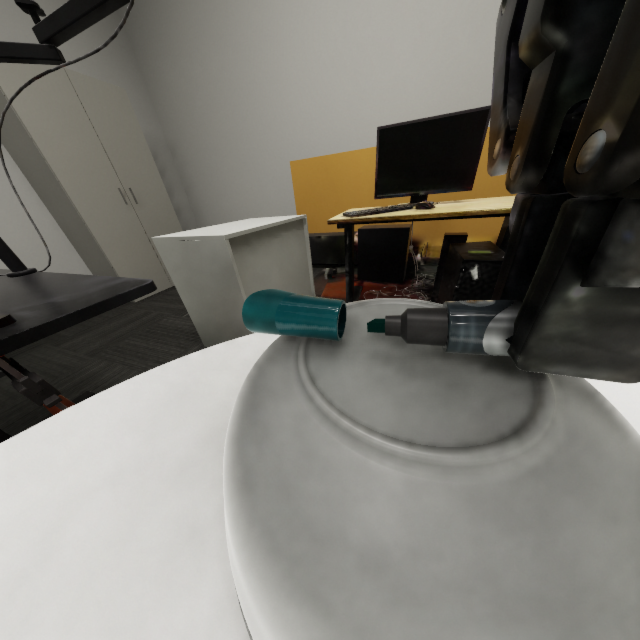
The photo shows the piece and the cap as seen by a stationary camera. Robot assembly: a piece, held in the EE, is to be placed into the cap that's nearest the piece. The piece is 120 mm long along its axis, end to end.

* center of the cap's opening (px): (342, 320)
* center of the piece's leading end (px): (367, 326)
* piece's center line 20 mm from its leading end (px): (429, 327)
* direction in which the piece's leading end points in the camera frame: [-0.92, -0.01, 0.39]
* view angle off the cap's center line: 78°
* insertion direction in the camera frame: [-0.94, -0.11, 0.31]
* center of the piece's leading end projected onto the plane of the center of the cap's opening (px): (340, 322)

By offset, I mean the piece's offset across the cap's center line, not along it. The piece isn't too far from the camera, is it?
No, it isn't.

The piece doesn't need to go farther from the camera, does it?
Yes, it does.

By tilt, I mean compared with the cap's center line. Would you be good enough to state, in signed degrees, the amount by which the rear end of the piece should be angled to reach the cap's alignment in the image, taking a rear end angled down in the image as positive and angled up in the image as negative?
+6°

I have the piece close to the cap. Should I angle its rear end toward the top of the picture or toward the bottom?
Bottom

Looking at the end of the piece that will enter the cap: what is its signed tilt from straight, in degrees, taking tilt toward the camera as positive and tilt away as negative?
-5°

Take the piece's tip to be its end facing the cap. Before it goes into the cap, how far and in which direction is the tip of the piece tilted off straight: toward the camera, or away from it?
5° away from the camera
